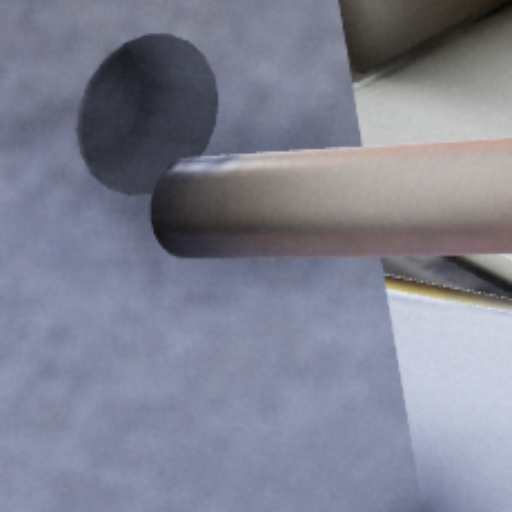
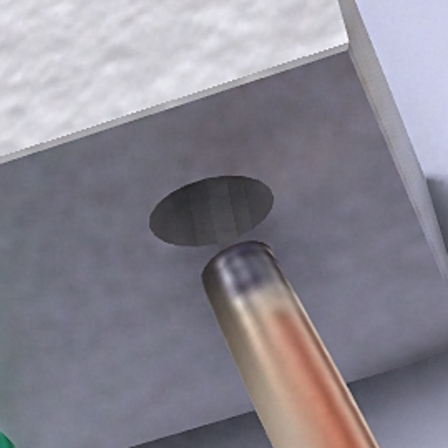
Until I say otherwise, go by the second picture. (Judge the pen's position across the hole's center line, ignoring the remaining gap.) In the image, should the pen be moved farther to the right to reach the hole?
No
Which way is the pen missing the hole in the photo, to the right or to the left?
It's missing it to the right.
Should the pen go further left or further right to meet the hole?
left
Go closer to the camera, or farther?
Closer.
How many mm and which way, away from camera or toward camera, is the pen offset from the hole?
8 mm away from the camera.
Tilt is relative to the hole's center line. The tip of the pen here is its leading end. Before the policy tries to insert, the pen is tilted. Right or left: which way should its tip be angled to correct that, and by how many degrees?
Right, 12 degrees
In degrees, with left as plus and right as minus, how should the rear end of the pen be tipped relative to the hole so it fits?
+12°
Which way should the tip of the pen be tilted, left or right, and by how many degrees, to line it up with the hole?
Right, 12 degrees
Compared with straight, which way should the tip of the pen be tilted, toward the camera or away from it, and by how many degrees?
Toward the camera, 7°
